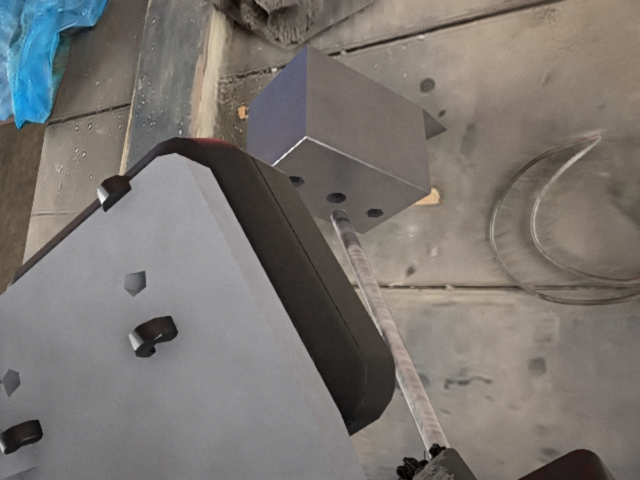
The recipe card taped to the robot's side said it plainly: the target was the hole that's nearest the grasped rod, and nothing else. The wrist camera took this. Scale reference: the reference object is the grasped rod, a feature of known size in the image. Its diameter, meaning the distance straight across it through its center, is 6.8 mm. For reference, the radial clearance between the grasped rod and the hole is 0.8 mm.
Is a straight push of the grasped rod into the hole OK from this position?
Not yet. Tilt the grasped rod's tail end 15.0 deg left and 18.3 deg away from the camera, pivoting on its leading end. Move the grasped rod 0.07 cm left and 0.28 cm toward the camera. Then guide it straight in.
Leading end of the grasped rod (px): (338, 215)
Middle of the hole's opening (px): (336, 198)
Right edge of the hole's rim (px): (346, 197)
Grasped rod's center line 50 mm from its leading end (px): (377, 307)
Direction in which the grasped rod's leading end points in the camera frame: [-0.25, -0.66, 0.70]
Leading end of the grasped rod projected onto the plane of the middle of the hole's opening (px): (338, 201)
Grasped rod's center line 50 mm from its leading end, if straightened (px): (340, 334)
